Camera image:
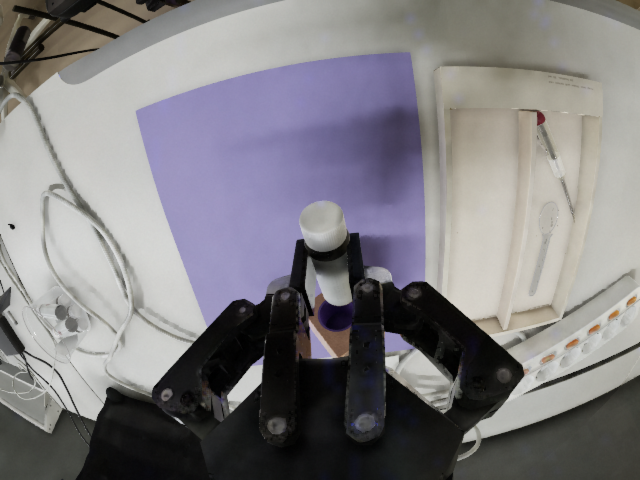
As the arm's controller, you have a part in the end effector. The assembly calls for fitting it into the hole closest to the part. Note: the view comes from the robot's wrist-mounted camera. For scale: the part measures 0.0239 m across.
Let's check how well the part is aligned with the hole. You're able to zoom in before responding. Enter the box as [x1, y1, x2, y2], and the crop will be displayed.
[260, 170, 460, 370]
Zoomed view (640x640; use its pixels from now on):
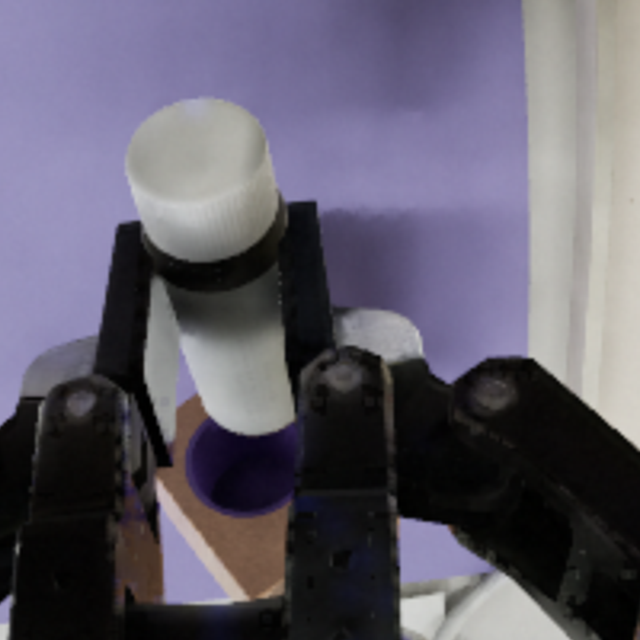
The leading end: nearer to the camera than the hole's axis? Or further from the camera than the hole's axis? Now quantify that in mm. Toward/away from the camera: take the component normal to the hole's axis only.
further, 0.5 mm
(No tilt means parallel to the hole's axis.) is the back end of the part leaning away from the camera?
no
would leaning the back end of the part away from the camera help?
yes
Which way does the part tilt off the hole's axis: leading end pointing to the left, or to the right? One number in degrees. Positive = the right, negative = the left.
1
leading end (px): (257, 388)
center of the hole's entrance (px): (247, 458)
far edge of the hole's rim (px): (235, 410)
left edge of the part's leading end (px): (204, 402)
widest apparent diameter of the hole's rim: 115 px
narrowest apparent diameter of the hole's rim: 102 px
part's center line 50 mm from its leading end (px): (223, 255)
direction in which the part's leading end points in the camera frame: [0.17, 0.59, 0.79]
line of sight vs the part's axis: 27 deg
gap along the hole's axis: 30.6 mm
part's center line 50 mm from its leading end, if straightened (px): (223, 243)
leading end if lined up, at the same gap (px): (230, 397)
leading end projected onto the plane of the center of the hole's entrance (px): (272, 450)
